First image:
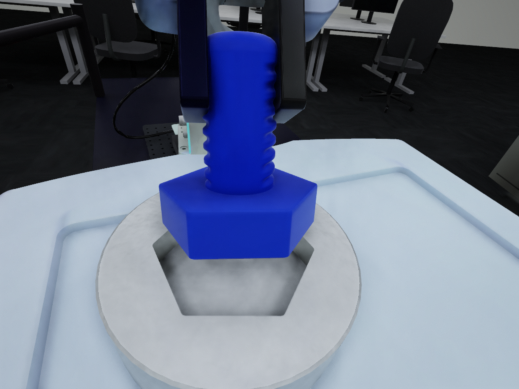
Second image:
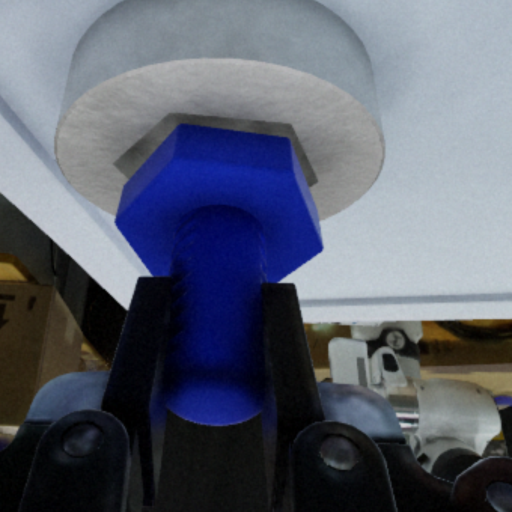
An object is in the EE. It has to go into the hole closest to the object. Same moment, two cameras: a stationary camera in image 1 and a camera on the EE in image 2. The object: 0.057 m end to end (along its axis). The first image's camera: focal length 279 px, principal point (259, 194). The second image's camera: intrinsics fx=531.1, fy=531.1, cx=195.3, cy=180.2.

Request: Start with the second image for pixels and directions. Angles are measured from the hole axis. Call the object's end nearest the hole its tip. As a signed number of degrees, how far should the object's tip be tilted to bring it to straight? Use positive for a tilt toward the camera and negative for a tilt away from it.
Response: +19°
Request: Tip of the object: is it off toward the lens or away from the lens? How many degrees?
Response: Away from the lens, 19°
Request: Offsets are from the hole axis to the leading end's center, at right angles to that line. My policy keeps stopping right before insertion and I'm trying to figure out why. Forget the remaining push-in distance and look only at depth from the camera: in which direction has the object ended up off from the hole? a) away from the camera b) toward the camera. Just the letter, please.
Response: b
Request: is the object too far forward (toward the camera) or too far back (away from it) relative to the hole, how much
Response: too far forward, 3 mm
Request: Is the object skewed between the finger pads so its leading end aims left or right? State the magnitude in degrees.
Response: right, 1°
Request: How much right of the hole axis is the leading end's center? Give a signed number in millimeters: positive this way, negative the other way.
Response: 1
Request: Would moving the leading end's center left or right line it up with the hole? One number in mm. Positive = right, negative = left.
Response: -1
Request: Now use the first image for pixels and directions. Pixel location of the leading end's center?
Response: (239, 222)
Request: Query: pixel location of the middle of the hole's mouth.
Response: (235, 247)
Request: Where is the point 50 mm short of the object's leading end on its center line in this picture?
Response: (239, 63)
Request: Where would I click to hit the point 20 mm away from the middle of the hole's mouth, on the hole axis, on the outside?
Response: (238, 205)
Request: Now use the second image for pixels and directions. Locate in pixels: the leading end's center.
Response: (220, 198)
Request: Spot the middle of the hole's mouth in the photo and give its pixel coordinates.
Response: (216, 173)
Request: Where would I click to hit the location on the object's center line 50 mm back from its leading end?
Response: (213, 372)
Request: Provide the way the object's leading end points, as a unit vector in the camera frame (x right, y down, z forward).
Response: [0.07, -0.65, 0.76]
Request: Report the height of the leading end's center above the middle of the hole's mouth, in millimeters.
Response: 10 mm
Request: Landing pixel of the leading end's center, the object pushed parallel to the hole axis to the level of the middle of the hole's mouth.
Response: (221, 168)
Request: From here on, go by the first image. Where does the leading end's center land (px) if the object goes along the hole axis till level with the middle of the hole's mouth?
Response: (238, 241)
